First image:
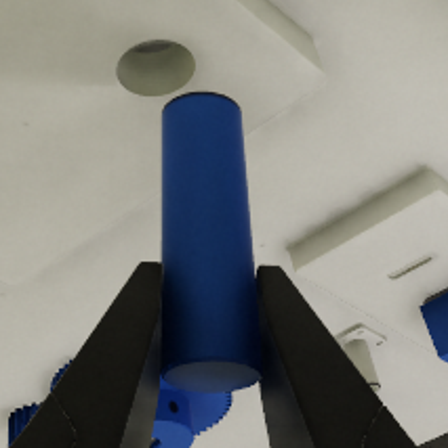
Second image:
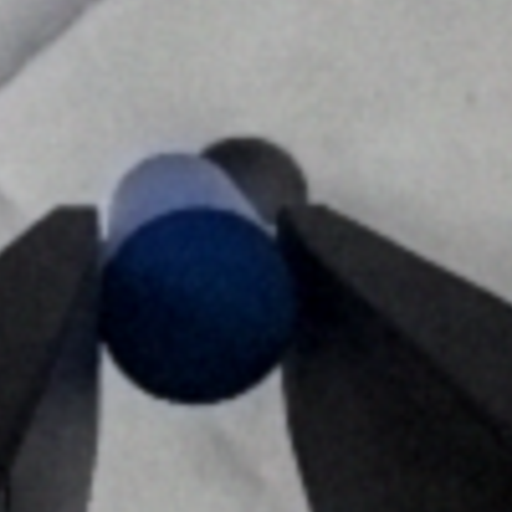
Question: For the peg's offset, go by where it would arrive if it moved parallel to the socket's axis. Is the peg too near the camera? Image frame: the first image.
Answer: No
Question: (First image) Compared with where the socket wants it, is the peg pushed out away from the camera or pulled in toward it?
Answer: Pushed out
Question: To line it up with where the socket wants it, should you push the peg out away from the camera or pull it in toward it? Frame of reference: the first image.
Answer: Pull in
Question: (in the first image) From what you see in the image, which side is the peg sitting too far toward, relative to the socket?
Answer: The right
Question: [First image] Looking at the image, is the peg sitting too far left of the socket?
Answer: No
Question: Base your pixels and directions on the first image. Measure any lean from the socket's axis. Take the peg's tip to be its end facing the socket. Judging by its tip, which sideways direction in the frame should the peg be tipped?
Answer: Left
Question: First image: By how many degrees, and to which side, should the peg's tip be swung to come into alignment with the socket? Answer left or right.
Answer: 7 degrees, left
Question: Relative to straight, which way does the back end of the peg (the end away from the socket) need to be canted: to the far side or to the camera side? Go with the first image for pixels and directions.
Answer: Camera side
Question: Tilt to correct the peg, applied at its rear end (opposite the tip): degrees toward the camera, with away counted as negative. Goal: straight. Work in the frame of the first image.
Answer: 7°
